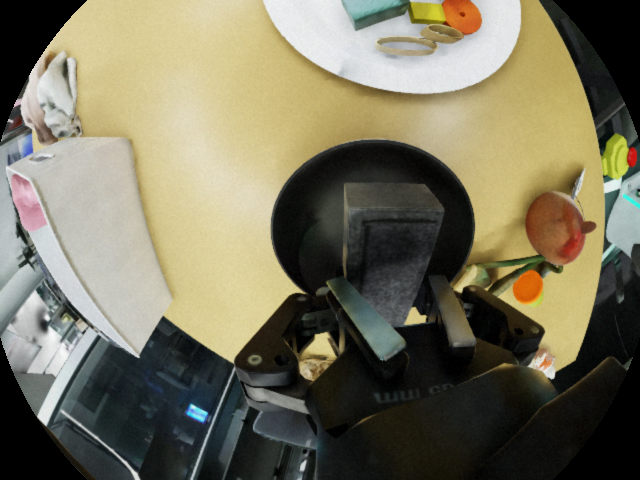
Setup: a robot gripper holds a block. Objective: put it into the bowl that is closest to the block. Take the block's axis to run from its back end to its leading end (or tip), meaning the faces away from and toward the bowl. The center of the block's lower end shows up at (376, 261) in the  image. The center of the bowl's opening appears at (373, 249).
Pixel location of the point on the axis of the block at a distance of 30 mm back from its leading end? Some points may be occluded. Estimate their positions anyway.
(382, 293)
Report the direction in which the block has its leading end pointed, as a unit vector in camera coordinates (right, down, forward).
[0.03, -0.61, 0.79]
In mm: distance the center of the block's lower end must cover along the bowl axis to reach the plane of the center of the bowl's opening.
16 mm
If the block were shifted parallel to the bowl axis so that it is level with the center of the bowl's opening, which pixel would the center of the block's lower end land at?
(375, 248)
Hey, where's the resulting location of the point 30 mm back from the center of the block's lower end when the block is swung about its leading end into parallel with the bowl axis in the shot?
(376, 291)
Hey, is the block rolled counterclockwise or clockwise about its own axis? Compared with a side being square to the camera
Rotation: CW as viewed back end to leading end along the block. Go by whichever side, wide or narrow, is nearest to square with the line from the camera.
Clockwise
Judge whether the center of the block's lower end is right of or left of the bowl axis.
Right
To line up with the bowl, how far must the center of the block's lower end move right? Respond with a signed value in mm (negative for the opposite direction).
-2
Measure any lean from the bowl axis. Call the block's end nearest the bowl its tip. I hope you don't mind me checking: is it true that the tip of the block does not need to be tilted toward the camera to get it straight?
Yes
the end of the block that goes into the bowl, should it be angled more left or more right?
right
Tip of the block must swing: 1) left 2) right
2
